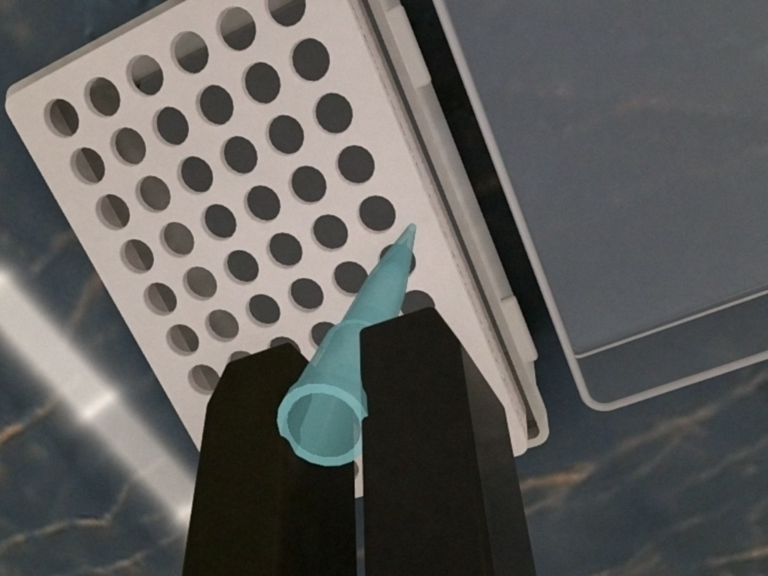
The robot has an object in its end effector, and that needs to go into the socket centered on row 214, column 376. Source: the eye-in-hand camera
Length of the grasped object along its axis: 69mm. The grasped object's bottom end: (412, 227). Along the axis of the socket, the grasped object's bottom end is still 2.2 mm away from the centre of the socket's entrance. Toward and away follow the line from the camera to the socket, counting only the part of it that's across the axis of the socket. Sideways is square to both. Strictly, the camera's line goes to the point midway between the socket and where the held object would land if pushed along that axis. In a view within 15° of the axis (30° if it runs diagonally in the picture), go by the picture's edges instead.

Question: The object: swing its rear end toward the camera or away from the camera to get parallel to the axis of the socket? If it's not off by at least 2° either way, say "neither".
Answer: neither
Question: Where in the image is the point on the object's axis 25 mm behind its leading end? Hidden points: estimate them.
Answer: (392, 270)
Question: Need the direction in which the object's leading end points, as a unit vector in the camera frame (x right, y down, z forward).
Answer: [0.17, -0.36, 0.92]
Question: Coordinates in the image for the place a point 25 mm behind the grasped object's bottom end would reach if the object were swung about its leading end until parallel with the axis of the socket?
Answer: (393, 267)
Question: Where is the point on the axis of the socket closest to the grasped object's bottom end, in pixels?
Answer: (374, 217)
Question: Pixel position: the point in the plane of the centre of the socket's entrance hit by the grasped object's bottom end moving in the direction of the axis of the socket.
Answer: (413, 224)
